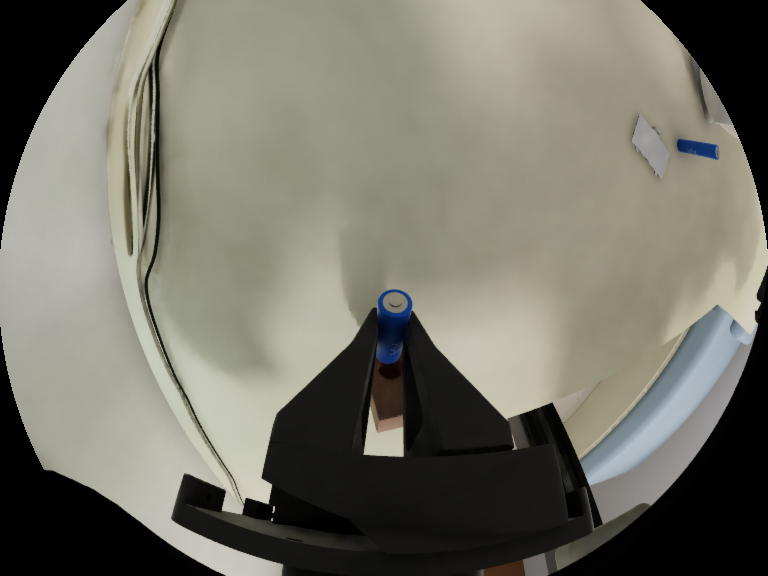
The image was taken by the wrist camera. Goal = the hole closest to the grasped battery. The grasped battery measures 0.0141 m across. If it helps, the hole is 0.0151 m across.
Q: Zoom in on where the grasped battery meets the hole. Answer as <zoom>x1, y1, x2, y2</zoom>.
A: <zoom>310, 260, 450, 400</zoom>
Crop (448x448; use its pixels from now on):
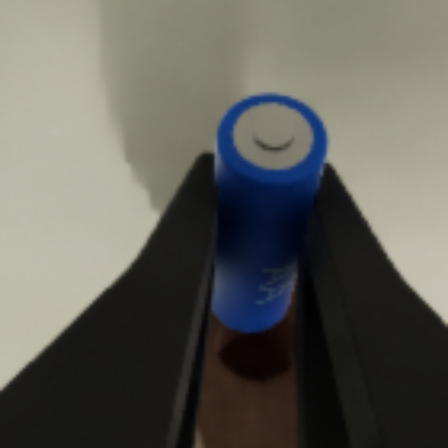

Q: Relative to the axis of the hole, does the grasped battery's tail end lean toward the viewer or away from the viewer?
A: toward

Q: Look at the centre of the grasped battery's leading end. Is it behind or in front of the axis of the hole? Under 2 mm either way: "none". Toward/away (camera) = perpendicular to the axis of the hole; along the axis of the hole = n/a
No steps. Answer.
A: behind

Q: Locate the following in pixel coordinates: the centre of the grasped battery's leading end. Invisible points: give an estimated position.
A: [248, 297]

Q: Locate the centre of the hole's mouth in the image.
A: [257, 342]

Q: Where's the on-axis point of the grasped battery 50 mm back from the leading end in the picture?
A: [273, 131]

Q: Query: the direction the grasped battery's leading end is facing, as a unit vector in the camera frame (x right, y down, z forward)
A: [-0.05, 0.62, 0.79]

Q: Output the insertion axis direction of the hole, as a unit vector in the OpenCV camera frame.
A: [-0.06, 0.68, 0.73]
